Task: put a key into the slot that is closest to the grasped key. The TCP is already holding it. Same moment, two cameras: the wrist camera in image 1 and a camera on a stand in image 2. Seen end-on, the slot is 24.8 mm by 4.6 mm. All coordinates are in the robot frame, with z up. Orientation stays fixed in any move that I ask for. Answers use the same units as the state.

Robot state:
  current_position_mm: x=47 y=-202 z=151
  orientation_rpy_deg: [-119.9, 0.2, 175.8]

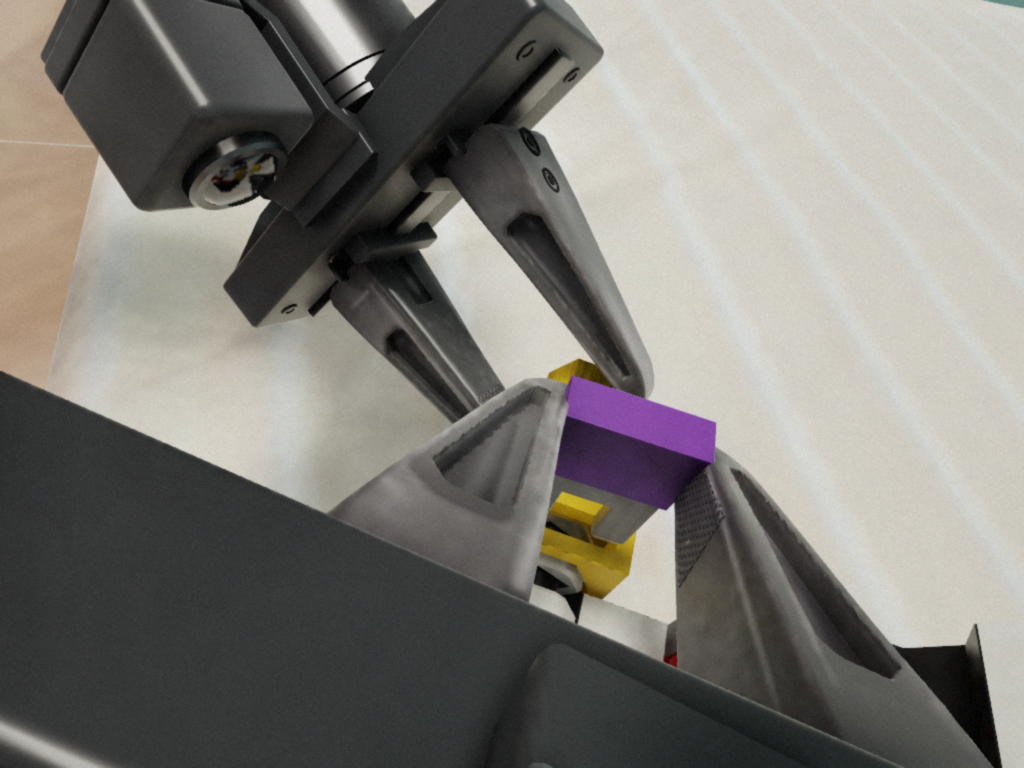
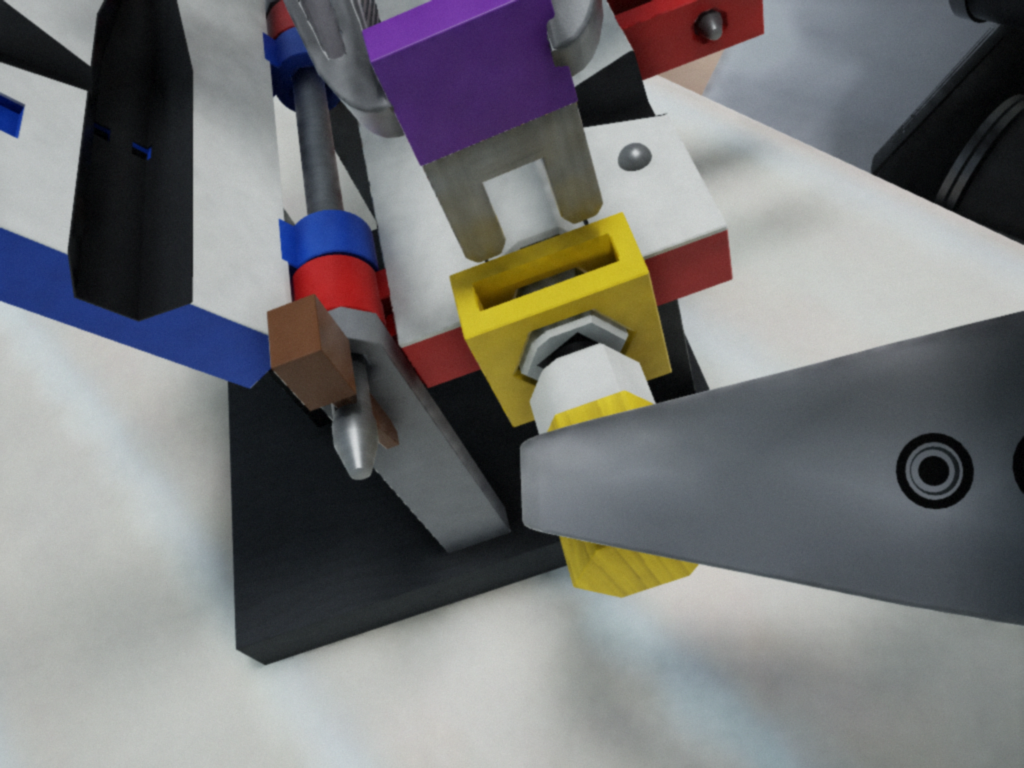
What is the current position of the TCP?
x=47 y=-202 z=151
